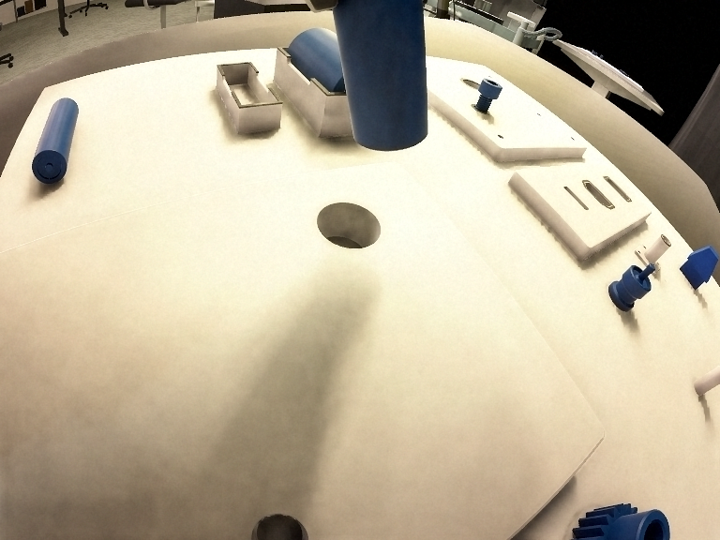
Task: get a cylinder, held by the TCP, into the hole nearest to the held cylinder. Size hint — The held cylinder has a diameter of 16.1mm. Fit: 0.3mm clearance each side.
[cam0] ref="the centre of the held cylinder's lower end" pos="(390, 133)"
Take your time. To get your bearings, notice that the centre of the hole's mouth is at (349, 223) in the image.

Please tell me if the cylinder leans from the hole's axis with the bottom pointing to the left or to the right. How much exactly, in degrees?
right, 19°

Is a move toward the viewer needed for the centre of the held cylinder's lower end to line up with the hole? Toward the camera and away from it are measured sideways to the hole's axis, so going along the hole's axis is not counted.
yes

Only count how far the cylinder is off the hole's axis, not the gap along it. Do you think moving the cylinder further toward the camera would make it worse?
No

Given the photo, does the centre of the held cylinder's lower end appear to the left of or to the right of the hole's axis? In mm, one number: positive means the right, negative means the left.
3.3

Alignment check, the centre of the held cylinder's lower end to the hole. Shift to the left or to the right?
left

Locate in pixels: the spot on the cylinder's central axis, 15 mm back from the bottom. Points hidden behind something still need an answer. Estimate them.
(384, 68)

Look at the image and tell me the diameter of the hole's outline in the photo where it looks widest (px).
65 px

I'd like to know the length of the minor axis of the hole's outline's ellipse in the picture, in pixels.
44 px

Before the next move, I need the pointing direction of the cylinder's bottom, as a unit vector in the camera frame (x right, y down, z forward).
[0.13, 0.63, 0.77]

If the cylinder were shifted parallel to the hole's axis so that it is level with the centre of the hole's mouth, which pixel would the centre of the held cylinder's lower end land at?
(363, 221)

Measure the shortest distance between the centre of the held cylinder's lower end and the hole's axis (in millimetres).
4.0 mm
